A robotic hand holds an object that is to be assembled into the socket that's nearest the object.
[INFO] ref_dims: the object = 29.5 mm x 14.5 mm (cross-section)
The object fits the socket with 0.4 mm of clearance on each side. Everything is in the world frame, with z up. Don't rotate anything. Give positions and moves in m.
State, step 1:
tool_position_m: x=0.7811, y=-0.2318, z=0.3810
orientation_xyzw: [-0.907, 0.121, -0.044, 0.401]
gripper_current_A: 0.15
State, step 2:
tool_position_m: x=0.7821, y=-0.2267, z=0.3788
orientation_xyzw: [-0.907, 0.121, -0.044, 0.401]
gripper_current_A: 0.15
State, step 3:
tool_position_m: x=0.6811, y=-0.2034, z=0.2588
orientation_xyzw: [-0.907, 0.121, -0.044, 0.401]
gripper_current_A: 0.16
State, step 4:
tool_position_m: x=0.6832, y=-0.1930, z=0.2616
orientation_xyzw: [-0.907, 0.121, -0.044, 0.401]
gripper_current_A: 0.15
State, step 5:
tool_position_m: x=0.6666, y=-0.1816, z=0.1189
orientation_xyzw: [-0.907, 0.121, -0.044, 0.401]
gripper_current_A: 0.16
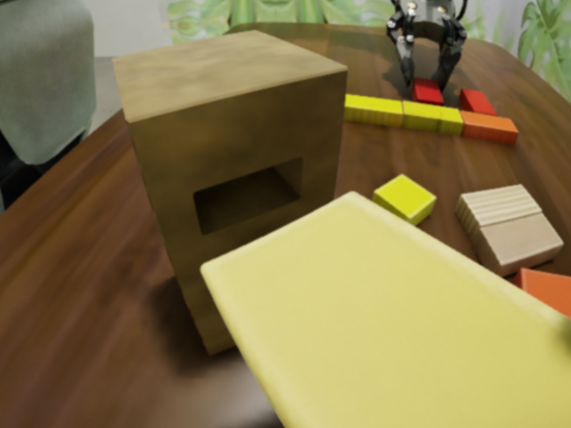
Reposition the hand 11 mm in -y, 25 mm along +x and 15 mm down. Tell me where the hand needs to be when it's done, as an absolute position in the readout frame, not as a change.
x=0.6916, y=-0.1926, z=0.1039
